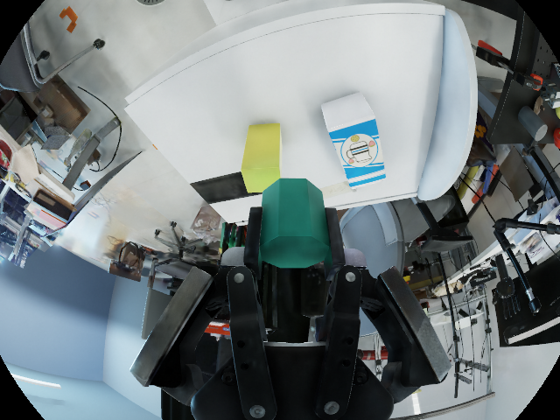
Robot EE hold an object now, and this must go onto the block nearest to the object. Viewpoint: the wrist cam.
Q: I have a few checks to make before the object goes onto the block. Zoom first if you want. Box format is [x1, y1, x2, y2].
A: [200, 110, 380, 290]
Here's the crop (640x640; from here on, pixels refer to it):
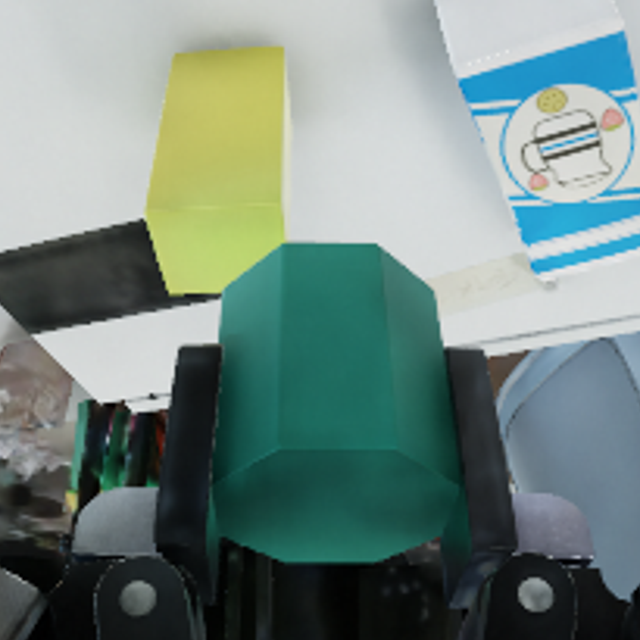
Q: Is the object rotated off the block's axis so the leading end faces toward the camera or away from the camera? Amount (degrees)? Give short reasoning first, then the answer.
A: If it were straight, the object would be seen about 54° from end-on
It's seen about 49° from end-on
Its tail end leans 54 - 49 = 5° toward the camera, so its leading end points away from the camera
Answer: away, 5 degrees
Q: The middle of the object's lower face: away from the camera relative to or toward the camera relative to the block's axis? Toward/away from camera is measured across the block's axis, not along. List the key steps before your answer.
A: Leading end at [329, 317], block at [220, 253]
Gap along the axis ≈ 30.5 mm
Pushed straight on, it lands at [324, 196]
Its miss has a component of 59.5 px toward the camera
Scale that way ≈ 3.17 px/mm
Offset = 59.5 / 3.17 = 18.8 mm
Answer: toward
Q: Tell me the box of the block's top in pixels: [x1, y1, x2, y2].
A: [141, 204, 292, 296]
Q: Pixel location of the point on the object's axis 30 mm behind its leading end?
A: [333, 461]
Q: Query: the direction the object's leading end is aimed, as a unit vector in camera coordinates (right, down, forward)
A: [0.01, -0.78, 0.62]
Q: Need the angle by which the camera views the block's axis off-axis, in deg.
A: 50 degrees
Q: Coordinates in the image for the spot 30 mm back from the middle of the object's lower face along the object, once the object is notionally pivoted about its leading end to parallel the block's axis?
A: [333, 469]
